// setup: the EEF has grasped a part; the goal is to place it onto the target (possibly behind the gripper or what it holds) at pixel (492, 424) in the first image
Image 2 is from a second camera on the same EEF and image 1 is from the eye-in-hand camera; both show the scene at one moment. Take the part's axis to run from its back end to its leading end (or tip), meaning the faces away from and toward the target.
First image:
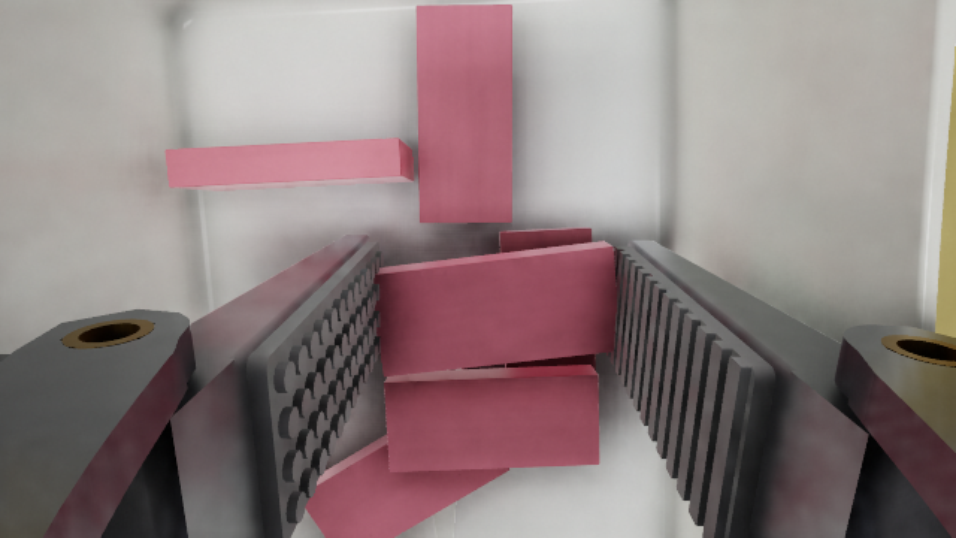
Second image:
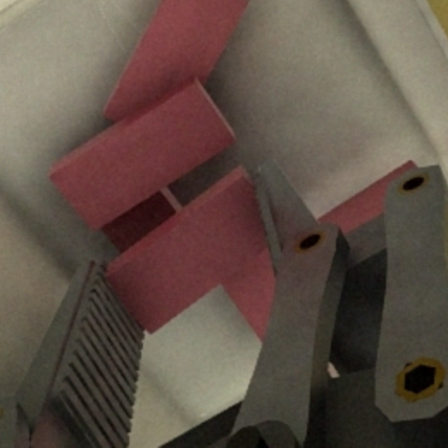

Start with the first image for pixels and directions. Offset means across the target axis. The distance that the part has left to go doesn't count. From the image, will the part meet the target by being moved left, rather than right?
Yes

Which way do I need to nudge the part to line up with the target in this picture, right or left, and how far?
Left, 2.2 mm

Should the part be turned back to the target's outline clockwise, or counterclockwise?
clockwise

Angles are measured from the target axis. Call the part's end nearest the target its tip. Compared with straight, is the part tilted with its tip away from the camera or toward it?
It's tilted with its tip toward the camera.

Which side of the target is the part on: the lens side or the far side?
the lens side

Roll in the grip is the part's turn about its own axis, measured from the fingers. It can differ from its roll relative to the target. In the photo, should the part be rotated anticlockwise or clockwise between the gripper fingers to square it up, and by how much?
It should be rotated 8° clockwise between the fingers.

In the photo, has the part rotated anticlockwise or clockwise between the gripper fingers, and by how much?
It has rotated 8° anticlockwise between the fingers.

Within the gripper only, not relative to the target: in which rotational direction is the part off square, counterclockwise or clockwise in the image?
Counterclockwise
